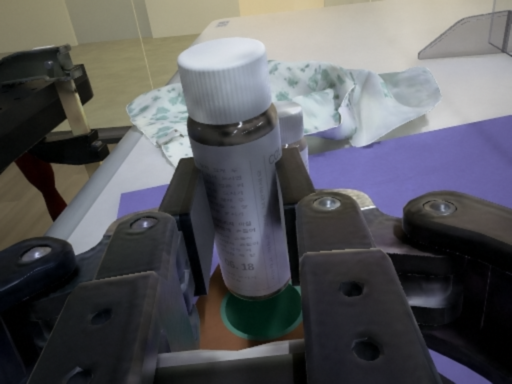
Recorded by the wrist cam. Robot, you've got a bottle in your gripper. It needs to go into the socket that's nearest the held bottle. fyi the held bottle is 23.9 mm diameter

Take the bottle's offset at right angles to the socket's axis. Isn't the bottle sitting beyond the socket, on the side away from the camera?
Yes
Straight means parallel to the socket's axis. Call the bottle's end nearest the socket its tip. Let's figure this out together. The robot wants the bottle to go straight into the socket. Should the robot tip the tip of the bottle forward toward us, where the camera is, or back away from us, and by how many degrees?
Forward toward us, 6 degrees.
